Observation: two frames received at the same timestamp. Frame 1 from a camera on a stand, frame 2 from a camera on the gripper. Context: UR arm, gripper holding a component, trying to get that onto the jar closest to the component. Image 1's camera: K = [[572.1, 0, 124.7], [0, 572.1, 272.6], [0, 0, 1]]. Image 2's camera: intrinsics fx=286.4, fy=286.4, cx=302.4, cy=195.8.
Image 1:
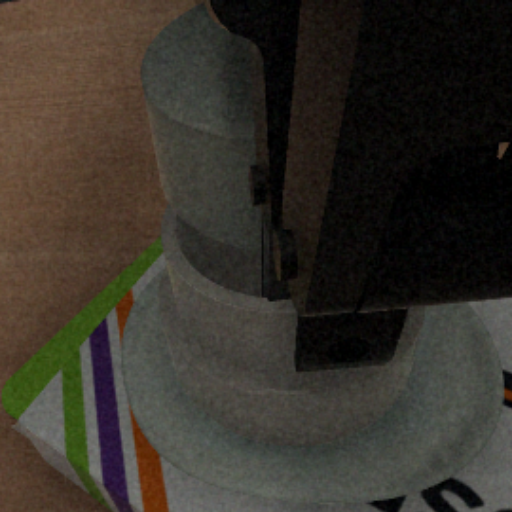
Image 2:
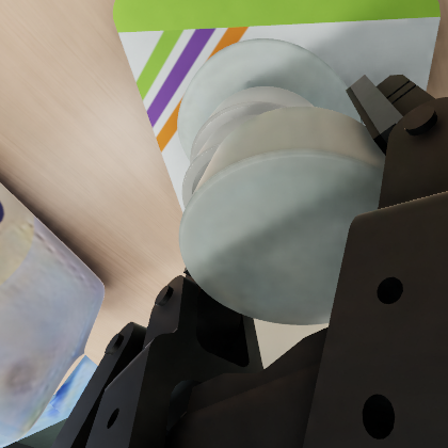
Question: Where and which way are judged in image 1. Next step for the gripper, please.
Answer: Move the component 3.1 mm to the left and 14.3 mm nearer to the camera. Then guide it straight on.
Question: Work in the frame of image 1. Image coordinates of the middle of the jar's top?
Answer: (281, 215)
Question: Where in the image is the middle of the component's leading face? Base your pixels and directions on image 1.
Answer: (298, 156)
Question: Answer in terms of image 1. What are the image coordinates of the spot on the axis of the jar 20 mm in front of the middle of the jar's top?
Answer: (279, 118)
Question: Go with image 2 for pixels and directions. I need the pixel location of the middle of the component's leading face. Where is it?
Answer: (302, 198)
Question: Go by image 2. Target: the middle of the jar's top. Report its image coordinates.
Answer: (256, 207)
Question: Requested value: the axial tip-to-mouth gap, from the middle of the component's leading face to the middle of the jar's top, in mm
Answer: 1.9 mm
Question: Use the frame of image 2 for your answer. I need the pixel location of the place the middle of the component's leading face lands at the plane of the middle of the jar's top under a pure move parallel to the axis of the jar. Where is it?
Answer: (302, 195)
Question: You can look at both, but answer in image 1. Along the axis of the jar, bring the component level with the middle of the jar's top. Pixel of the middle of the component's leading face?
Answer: (298, 164)
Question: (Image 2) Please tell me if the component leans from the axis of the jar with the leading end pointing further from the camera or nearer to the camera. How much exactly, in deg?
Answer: Nearer, 1 deg
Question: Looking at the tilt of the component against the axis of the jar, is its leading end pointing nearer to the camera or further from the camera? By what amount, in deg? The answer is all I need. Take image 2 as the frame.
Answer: Nearer, 1 deg
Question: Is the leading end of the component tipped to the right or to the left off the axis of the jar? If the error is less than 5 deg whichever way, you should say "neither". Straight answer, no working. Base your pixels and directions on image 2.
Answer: neither
